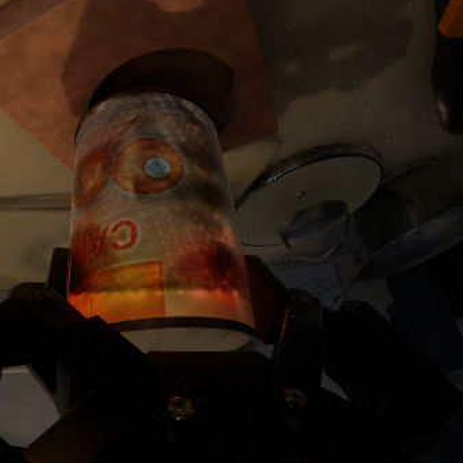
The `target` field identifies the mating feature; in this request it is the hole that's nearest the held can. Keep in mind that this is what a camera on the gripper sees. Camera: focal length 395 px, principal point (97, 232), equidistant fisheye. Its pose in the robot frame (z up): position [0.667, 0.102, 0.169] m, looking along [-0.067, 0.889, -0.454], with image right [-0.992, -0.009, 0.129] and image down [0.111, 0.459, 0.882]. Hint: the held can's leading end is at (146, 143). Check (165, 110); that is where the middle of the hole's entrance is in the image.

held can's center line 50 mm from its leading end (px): (153, 224)
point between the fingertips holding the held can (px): (153, 265)
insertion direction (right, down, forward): [-0.13, -0.88, 0.45]
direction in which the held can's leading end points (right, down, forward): [0.01, -0.85, 0.52]
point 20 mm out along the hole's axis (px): (175, 140)
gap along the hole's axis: 8.1 mm
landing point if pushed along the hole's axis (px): (143, 131)
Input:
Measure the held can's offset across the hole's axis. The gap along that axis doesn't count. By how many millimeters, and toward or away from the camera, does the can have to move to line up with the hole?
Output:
11.1 mm toward the camera.
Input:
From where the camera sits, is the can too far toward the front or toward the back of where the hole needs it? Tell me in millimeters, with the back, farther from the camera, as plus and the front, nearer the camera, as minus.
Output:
+11.1 mm
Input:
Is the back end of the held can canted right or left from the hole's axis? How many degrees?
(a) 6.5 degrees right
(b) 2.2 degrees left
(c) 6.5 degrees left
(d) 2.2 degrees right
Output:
c
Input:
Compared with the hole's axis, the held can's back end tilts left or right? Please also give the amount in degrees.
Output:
left, 6.5 degrees
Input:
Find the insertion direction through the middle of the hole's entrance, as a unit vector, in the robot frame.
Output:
[0.00, 0.00, -1.00]
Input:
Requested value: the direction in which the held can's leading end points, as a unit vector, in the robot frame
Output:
[-0.14, 0.07, -0.99]
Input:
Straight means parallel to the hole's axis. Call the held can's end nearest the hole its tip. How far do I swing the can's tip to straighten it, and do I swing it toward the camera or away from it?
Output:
6.3°, toward the camera
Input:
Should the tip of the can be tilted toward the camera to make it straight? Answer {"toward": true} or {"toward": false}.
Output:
{"toward": true}
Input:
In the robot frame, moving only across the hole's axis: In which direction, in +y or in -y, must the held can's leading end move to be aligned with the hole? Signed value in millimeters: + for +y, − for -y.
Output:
-14.9
